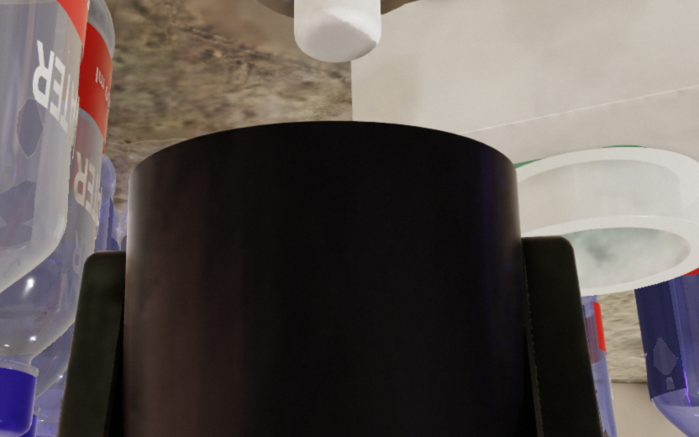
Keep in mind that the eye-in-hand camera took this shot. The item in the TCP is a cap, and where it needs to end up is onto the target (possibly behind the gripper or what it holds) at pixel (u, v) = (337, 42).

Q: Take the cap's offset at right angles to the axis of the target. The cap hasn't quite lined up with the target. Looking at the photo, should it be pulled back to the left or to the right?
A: It should be pulled back to the right.
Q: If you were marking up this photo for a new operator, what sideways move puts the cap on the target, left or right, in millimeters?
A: Right, 2.6 mm
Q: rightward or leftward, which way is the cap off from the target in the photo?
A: leftward
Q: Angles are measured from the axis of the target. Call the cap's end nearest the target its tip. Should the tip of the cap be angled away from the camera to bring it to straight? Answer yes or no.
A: yes
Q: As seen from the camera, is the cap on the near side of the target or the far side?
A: far
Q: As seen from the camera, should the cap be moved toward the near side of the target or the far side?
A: near
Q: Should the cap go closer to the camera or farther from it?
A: Closer
